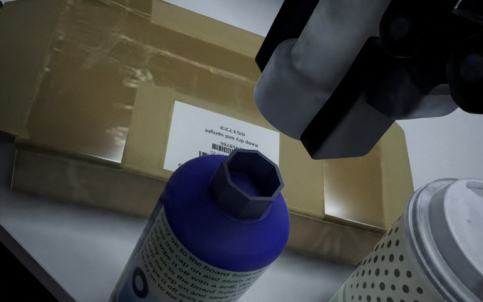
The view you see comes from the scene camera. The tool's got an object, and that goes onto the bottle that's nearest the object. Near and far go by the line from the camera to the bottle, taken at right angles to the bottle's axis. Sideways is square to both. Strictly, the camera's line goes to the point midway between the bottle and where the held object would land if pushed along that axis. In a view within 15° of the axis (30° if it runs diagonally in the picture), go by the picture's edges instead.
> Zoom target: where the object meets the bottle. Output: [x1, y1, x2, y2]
[180, 0, 480, 300]
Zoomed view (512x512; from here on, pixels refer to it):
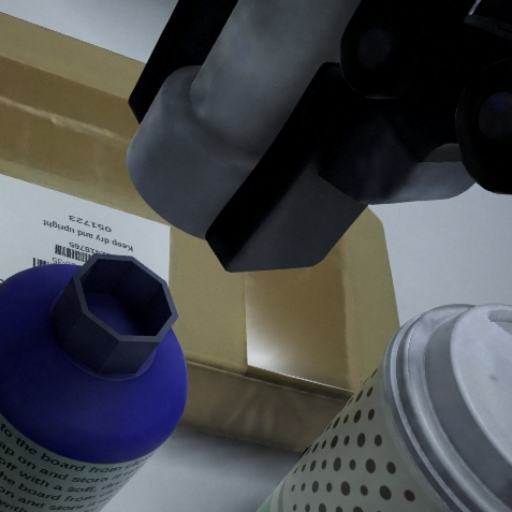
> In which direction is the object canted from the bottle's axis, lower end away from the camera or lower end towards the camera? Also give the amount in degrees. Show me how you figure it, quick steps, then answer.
Lower end at (202, 183)
30 mm back along its center line: (288, 43)
If it were straight, that would be at (296, 46)
The difference has a component of 2.3 px towards the camera
At about 2.93 px/mm, that's 2.3 / 2.93 = 0.8 mm
Its upper end leans asin(0.8 / 30) = 2° that way, so its lower end points away from the camera
Answer: away, 2°
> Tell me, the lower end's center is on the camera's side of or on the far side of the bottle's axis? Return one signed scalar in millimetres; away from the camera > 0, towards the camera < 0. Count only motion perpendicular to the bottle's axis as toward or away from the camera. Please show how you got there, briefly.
Lower end at (202, 183), bottle at (126, 296)
Gap along the axis ≈ 35.3 mm
Pushed straight on, it lands at (121, 303)
Its miss has a component of 8.7 px towards the camera
Scale that way ≈ 3.46 px/mm
Offset = 8.7 / 3.46 = 2.5 mm
Answer: -2.5
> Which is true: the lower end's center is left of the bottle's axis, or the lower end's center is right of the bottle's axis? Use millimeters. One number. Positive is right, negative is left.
-0.1
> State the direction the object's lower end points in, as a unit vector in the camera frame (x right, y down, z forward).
[-0.34, 0.63, 0.69]
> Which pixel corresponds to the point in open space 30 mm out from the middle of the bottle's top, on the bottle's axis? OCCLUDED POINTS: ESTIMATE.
(194, 196)
